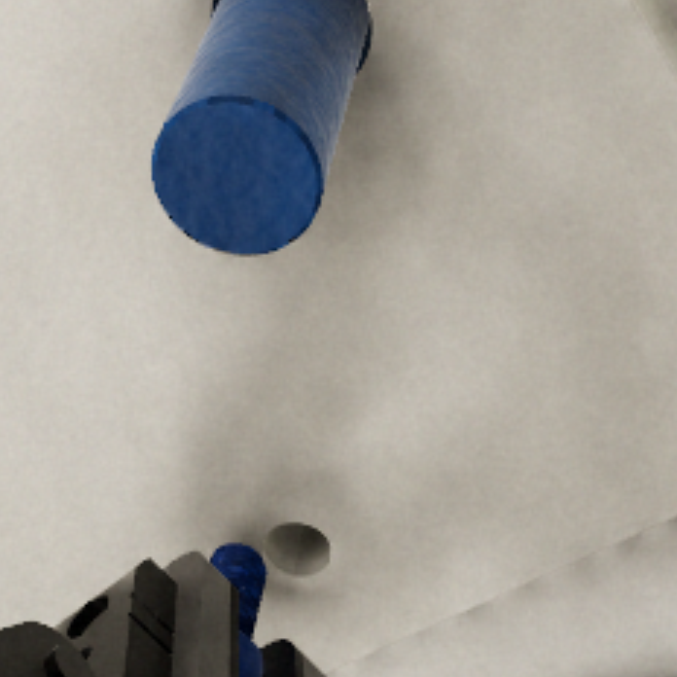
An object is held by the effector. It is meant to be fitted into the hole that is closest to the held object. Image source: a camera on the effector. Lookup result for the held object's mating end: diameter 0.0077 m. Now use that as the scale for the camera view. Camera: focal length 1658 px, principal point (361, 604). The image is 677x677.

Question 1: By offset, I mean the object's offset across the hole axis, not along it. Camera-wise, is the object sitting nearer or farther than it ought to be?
farther
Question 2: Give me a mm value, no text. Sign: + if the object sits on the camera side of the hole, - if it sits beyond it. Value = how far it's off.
-2.0
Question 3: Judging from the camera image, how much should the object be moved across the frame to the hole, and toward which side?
7.1 mm toward the right
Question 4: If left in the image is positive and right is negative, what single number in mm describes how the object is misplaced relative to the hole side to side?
+7.1 mm
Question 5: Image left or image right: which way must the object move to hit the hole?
Image right
